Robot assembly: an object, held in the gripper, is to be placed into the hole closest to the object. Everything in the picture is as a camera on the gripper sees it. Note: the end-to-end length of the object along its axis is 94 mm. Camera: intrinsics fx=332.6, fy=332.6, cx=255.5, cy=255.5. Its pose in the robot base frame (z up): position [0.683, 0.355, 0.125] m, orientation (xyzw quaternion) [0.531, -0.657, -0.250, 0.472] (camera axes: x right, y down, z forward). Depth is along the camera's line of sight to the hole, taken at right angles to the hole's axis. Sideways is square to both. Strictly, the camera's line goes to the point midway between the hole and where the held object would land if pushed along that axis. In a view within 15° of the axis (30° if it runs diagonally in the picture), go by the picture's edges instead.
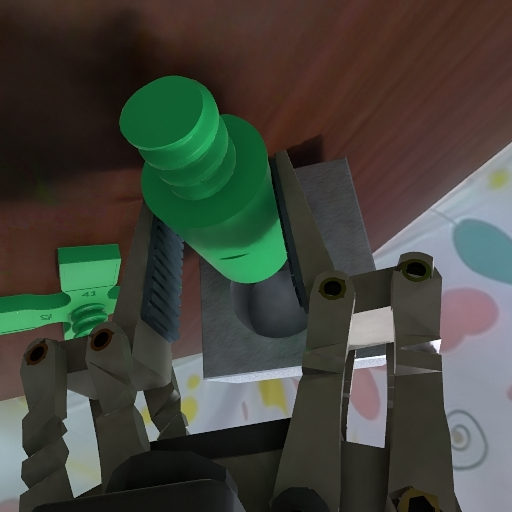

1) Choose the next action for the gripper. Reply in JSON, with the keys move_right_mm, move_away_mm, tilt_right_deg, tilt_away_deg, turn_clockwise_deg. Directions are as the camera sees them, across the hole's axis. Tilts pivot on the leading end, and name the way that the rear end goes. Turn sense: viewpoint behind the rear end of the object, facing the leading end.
{"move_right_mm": 0.6, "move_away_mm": -27.2, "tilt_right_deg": 1, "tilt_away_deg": 3, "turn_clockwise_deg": 0}
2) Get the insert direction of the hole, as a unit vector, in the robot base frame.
[-0.97, -0.25, 0.00]
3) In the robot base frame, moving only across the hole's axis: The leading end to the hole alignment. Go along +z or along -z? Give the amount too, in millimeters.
+z, 26.9 mm
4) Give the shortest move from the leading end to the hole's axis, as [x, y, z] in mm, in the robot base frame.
[0.9, -3.6, 26.9]
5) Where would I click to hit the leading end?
[249, 242]
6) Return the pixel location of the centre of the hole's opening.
[277, 287]
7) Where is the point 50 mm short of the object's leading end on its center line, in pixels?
[218, 193]
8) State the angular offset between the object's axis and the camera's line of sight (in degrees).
25°
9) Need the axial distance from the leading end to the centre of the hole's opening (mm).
1.8 mm
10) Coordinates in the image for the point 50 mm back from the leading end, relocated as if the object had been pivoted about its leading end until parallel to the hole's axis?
[216, 187]
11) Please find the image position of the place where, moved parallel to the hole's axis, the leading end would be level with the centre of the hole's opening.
[250, 244]
